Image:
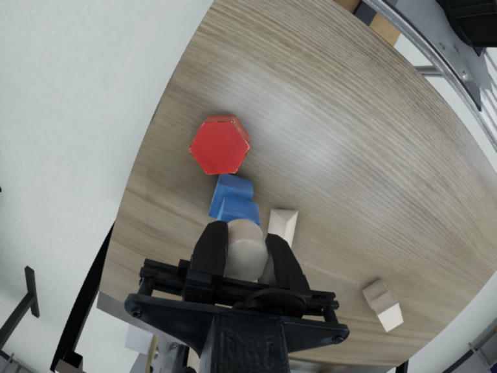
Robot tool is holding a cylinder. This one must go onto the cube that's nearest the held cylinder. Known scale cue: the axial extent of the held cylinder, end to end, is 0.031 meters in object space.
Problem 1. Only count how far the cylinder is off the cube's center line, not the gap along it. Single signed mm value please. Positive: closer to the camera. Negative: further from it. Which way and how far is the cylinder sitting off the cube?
2.2

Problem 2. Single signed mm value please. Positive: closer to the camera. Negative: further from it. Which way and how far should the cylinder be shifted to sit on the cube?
-2.2

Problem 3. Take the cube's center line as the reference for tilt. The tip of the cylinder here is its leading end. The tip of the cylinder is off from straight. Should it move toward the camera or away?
toward

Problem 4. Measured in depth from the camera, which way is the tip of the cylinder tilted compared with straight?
Away from the camera

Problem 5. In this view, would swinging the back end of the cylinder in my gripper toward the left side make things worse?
No

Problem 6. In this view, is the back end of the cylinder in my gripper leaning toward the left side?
No

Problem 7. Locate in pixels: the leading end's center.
(241, 238)

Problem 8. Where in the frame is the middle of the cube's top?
(235, 234)

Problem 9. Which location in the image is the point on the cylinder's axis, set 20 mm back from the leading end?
(242, 253)

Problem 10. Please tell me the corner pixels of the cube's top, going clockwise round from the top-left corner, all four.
(222, 211), (261, 222), (247, 254), (211, 244)

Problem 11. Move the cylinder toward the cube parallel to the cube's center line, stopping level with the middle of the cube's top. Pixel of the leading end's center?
(241, 231)
